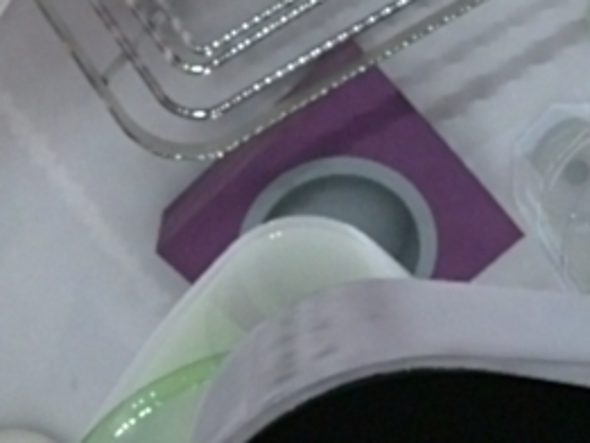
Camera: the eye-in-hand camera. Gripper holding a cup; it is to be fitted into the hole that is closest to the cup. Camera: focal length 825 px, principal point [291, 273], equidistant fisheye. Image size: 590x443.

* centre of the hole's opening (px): [338, 253]
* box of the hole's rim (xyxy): [254, 173, 420, 326]
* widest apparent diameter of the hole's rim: 167 px
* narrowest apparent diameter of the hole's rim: 150 px
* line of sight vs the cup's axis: 18 degrees
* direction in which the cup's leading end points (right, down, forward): [0.00, -0.26, 0.96]
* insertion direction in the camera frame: [-0.07, -0.43, 0.90]
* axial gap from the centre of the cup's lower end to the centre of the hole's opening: 81.6 mm
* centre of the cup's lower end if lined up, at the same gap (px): [371, 360]
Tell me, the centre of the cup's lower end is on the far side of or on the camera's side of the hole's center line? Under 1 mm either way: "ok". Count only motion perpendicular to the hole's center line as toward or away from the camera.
camera's side
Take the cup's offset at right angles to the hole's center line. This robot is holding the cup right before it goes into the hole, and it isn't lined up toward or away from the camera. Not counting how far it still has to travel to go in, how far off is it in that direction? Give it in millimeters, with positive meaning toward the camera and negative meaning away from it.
+22.0 mm
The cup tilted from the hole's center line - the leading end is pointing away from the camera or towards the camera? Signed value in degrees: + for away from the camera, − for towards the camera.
+11
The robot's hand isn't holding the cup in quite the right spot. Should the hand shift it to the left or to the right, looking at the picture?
It should shift it to the right.
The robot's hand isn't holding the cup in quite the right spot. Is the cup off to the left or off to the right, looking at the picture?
It's off to the left.
